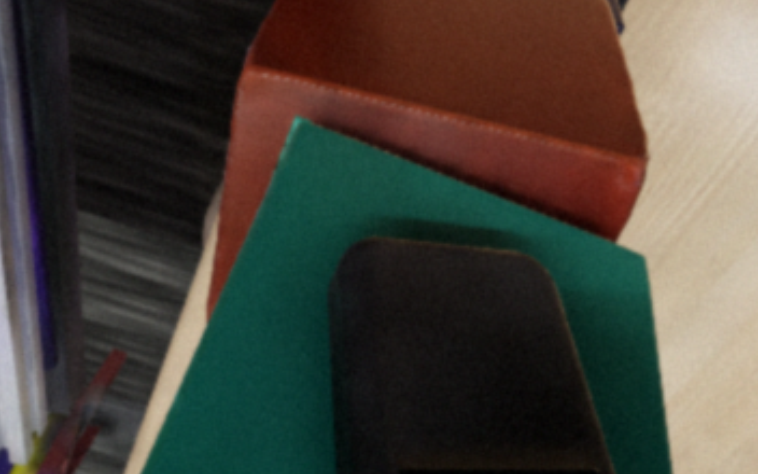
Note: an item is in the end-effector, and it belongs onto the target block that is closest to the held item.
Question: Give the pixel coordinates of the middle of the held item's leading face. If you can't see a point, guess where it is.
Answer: [406, 294]
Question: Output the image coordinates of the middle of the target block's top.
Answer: [405, 264]
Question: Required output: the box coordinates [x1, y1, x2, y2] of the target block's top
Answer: [199, 62, 661, 412]
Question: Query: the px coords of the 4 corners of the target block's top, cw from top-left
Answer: [235, 62], [661, 167], [529, 412], [199, 343]
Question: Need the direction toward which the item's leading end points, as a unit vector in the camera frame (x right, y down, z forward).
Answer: [0.13, -0.58, 0.81]
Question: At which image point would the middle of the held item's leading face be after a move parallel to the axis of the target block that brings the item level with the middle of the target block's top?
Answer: [408, 278]
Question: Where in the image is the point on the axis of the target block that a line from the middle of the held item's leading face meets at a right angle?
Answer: [403, 280]
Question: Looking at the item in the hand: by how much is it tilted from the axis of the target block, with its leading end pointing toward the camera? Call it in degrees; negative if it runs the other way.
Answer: +4
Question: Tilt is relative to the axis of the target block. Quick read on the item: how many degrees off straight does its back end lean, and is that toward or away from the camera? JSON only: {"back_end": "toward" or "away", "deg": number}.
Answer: {"back_end": "away", "deg": 4}
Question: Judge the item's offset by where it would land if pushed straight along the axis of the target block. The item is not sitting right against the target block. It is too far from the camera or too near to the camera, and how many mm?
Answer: Too far from the camera, by 3 mm.
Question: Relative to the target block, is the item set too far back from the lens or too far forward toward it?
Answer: Too far back from the lens, 3 mm.
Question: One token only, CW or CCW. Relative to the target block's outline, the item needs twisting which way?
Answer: CCW
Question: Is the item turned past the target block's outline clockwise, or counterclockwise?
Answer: clockwise
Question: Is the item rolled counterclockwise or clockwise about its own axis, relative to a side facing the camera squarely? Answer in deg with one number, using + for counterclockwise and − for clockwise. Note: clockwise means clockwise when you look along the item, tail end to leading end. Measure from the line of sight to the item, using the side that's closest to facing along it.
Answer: -13
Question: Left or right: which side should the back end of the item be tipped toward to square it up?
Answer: Right
